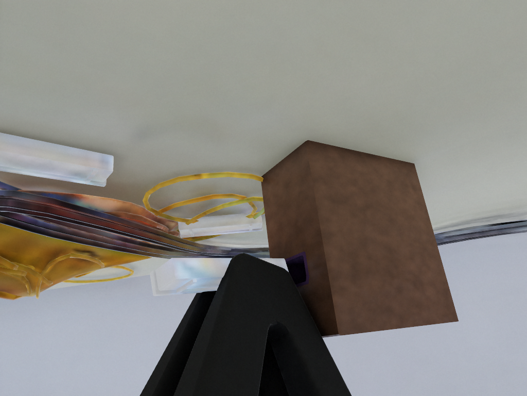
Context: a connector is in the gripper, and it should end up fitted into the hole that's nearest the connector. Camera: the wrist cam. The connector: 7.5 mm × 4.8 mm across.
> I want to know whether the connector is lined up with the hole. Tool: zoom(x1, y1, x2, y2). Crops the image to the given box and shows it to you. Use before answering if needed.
zoom(170, 180, 380, 390)
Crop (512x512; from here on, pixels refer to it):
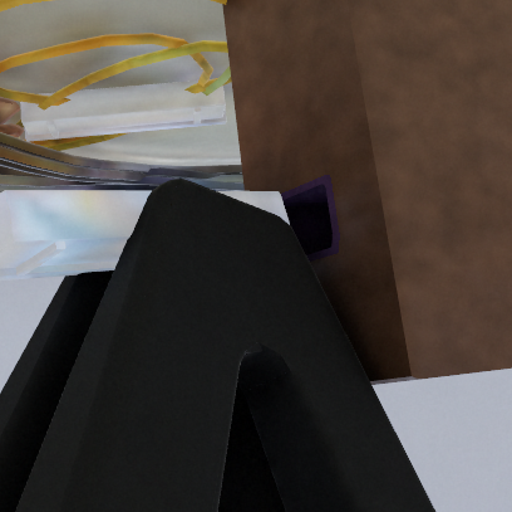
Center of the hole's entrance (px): [302, 223]
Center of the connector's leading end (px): [265, 226]
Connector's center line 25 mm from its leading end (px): [54, 234]
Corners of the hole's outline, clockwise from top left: [274, 203], [324, 182], [334, 246], [281, 263]
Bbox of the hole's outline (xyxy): [274, 182, 334, 263]
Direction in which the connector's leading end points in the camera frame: [0.71, 0.11, 0.70]
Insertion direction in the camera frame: [0.85, 0.10, 0.51]
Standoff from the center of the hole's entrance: 1.3 mm
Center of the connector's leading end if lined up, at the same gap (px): [291, 224]
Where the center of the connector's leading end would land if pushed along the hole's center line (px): [276, 226]
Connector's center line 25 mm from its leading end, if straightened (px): [21, 228]

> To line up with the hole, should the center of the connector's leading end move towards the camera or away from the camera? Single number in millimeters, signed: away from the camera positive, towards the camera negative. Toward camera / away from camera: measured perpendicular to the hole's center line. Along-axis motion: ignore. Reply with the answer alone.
-4.5

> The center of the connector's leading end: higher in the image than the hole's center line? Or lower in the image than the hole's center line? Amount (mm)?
Lower, 0.3 mm

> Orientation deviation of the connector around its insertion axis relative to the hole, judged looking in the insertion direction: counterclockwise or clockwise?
counterclockwise

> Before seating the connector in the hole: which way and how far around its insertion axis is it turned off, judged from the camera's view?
counterclockwise 9.0°

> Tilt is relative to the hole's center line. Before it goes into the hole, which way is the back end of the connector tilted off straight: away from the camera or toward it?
The back end is tilted 13.5° toward the camera.

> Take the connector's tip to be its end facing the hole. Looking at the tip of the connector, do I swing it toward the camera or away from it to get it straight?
Toward

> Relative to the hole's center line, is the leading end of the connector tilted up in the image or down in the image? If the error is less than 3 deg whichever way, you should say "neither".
neither
